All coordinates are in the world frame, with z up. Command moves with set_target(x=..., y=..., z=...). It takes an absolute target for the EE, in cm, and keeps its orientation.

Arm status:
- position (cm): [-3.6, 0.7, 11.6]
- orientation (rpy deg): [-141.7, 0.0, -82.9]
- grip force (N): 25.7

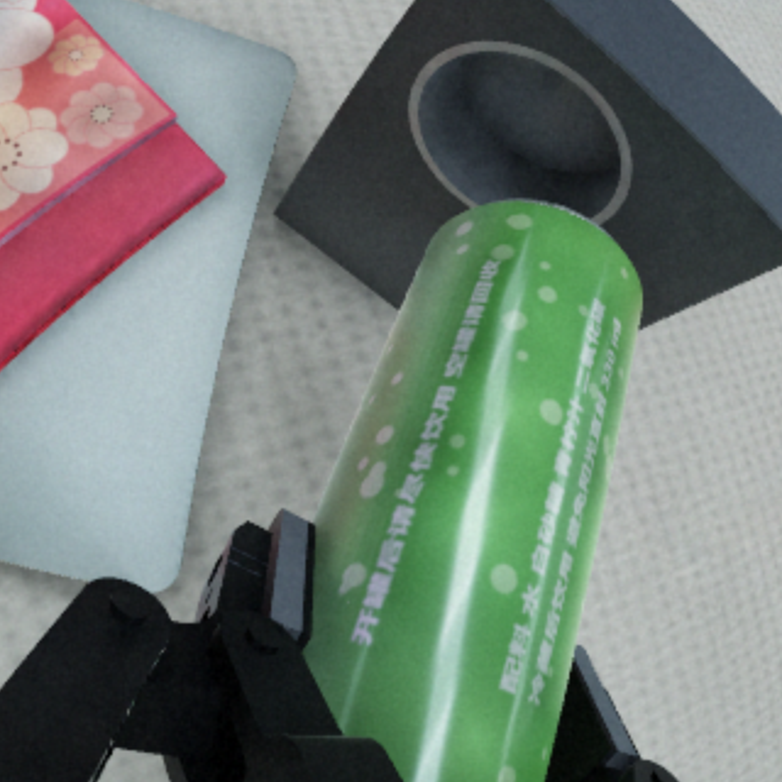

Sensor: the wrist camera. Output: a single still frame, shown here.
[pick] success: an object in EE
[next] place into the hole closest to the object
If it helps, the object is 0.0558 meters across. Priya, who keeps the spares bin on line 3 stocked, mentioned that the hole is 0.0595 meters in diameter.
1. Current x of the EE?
-3.6 cm
